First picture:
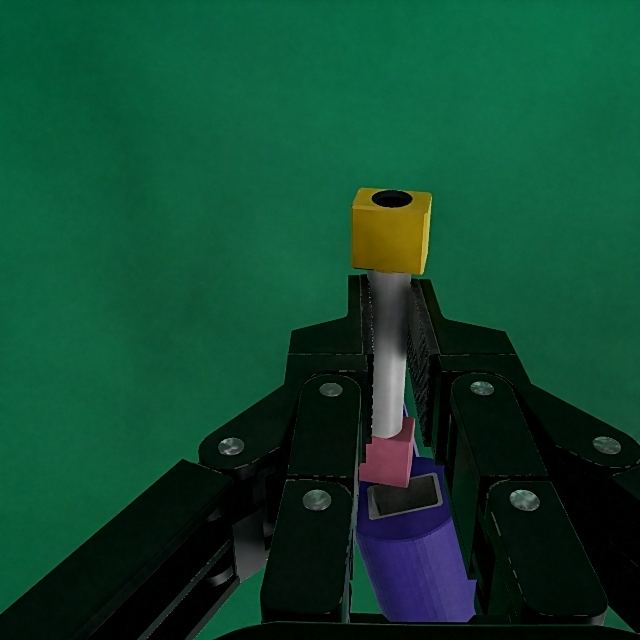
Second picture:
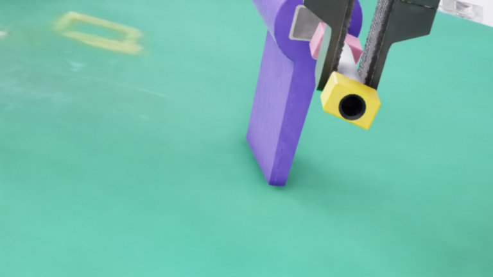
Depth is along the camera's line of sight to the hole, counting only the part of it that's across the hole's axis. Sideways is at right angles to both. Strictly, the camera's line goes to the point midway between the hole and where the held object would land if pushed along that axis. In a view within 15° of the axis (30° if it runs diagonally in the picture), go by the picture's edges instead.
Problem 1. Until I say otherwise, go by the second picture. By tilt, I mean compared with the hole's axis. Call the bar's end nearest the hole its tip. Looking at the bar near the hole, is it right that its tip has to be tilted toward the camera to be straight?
Yes
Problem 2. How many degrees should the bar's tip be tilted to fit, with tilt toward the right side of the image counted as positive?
-4.6°
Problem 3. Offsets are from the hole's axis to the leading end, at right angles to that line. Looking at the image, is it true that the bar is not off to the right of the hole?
No
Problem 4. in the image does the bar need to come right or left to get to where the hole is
left
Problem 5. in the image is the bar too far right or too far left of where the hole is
too far right
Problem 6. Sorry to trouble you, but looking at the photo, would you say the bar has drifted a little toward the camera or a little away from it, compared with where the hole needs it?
away
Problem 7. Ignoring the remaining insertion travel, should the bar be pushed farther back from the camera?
No.
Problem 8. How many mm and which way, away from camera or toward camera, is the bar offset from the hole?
5 mm away from the camera.
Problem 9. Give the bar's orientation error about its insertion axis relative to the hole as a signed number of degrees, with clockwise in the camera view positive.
13.7°
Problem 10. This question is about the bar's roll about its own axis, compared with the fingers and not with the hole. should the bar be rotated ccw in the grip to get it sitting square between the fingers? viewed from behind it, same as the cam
yes
